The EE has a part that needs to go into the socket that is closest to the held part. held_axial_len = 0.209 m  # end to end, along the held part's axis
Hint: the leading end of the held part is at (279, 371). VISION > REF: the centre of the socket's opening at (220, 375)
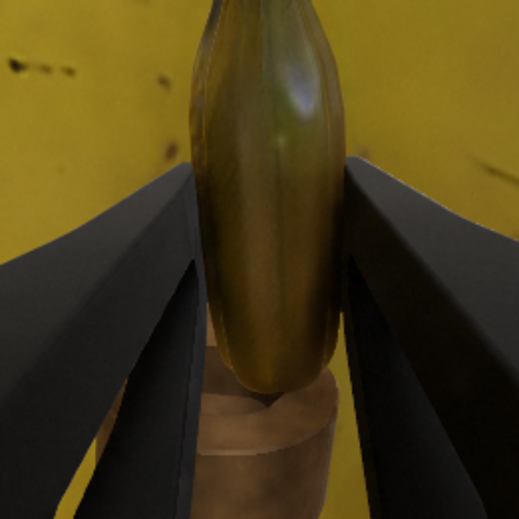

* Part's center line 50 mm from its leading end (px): (257, 46)
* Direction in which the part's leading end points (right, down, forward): [0.07, 0.90, 0.44]
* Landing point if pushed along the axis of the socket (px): (276, 403)

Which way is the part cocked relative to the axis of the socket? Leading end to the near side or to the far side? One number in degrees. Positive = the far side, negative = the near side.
10

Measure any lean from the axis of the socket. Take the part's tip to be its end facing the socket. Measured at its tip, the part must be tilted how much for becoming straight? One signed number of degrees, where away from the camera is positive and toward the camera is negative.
-10°

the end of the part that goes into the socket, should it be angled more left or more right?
left

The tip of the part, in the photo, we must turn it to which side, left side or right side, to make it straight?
left

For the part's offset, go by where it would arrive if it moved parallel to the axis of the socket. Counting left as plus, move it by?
9.5 mm

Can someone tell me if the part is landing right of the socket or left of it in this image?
It's landing right of it.

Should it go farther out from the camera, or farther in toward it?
Farther out from the camera, 6.7 mm.

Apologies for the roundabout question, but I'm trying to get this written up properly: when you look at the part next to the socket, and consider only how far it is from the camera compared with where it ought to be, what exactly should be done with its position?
Move it farther from the camera
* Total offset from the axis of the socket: 11.6 mm
